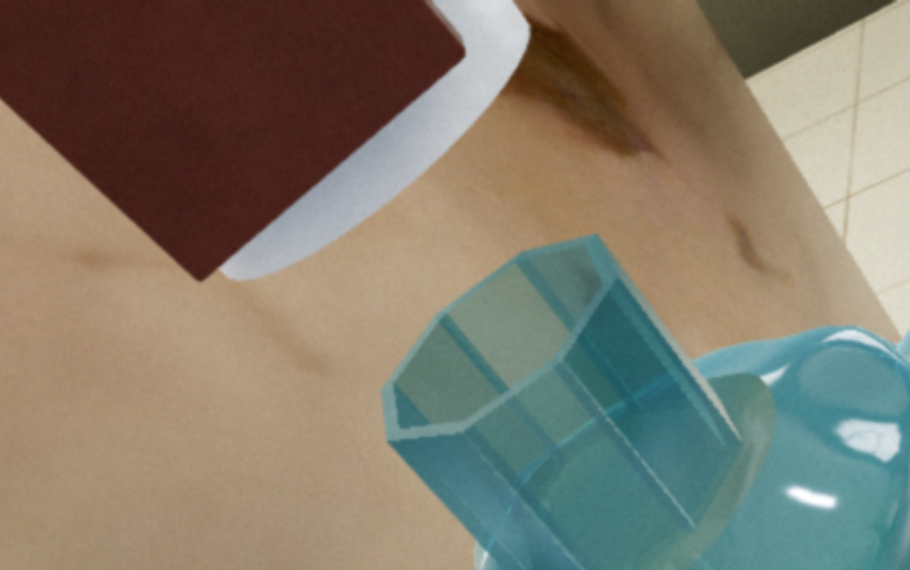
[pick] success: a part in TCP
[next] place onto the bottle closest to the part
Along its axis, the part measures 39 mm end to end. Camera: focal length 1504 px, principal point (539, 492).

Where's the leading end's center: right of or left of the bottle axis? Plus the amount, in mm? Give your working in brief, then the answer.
Leading end at (370, 144), bottle at (493, 335)
Gap along the axis ≈ 19.4 mm
Pushed straight on, it lands at (513, 320)
Its miss has a component of 24.7 px right
Scale that way ≈ 11.72 px/mm
Offset = 24.7 / 11.72 = 2.1 mm
=> Right, 2.1 mm

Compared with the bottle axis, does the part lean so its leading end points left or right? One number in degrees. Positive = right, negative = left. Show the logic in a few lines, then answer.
Leading end at (370, 144)
10 mm back along its center line: (287, 42)
If it were straight, that would be at (288, 41)
The difference has a component of 0.9 px left
At about 13.19 px/mm, that's 0.9 / 13.19 = 0.1 mm
Its top leans asin(0.1 / 10) = 1° that way, so its leading end points right
=> 1

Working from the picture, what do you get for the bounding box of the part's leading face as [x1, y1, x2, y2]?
[221, 14, 528, 279]

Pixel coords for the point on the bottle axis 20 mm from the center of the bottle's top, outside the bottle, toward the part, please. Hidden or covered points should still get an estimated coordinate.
(345, 154)

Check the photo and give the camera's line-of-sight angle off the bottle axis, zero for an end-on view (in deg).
67 degrees

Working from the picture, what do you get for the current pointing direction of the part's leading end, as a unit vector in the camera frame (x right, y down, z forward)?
[0.58, 0.66, 0.47]

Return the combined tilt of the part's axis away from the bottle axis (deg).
1 degree
